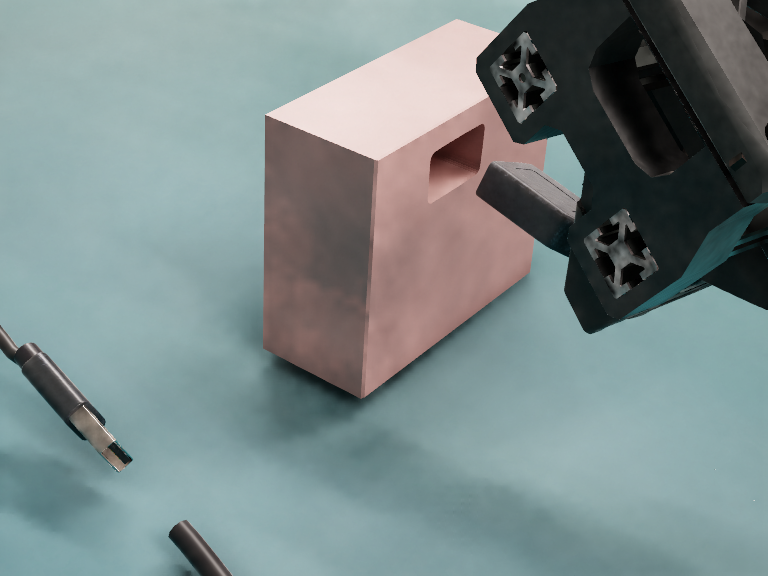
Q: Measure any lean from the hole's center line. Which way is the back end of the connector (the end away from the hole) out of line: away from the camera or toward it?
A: Toward it
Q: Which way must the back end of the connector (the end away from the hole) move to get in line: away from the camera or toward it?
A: Away from the camera
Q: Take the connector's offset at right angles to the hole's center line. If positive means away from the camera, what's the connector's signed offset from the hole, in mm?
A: -3.0 mm
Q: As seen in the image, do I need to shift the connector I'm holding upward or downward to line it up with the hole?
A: downward
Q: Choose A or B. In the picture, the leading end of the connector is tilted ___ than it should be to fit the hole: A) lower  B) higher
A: B
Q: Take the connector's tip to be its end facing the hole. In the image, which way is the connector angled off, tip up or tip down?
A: Tip up
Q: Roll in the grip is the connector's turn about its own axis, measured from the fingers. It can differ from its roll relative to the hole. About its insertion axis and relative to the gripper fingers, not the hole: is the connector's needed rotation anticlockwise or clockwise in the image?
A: anticlockwise
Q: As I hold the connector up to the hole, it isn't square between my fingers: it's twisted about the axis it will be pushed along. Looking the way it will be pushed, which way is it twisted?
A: Clockwise
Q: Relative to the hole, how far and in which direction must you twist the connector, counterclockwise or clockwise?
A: Twist it 22° counterclockwise.
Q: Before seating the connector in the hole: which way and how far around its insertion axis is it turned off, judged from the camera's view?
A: clockwise 22°
